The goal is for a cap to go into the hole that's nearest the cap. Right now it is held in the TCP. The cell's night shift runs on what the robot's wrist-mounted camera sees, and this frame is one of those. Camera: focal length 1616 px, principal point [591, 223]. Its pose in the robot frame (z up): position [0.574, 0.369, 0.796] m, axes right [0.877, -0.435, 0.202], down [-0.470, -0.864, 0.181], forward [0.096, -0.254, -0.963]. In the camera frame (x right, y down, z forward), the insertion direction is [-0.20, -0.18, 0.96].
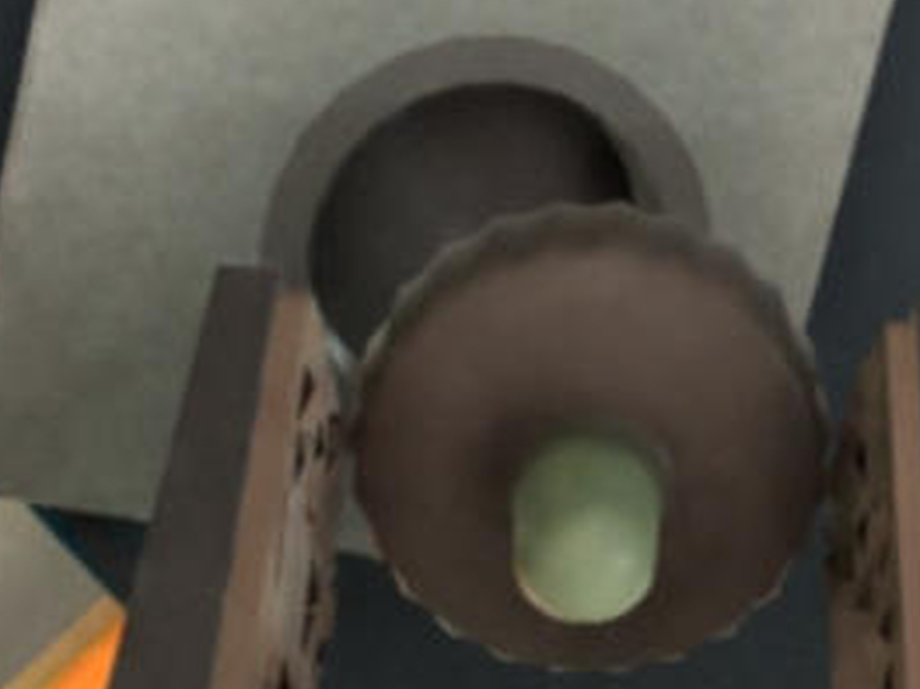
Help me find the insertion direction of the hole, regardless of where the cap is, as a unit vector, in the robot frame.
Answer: [0.00, 0.00, -1.00]

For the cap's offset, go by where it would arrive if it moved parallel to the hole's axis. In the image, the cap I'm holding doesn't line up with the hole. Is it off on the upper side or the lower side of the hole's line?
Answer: lower

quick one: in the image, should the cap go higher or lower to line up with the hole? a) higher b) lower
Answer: a

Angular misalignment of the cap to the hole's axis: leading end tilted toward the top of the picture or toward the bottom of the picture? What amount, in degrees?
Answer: up, 8 degrees

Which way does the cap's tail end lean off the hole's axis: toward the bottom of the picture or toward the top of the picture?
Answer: down

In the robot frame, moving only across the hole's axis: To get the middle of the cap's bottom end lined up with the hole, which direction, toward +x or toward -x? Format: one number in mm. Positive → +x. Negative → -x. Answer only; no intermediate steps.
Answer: -0.1

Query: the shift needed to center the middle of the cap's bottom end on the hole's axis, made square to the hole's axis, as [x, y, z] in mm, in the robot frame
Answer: [-0.1, 4.5, 0.0]

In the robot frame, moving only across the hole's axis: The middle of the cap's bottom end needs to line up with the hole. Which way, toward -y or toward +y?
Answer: +y

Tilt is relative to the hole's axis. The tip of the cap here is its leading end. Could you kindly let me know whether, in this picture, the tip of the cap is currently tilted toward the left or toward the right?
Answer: The tip is tilted toward the right.

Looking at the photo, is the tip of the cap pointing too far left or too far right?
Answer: It's pointing too far right.

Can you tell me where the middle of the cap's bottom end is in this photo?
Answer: [590, 415]

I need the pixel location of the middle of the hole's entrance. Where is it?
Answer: [492, 264]

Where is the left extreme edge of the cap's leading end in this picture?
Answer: [359, 408]

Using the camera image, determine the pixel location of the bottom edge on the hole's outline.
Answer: [494, 440]

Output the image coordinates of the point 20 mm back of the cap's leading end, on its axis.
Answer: [585, 545]

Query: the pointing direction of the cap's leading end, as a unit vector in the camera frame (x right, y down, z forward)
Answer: [0.02, -0.31, 0.95]

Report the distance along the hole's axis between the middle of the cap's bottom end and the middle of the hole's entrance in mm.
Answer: Hard to tell when looking along the axis: about 24 to 42 mm. A side view would settle it.

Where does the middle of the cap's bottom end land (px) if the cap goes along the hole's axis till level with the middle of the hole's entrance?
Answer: [513, 302]

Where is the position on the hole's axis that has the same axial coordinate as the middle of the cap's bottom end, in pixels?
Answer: [564, 367]
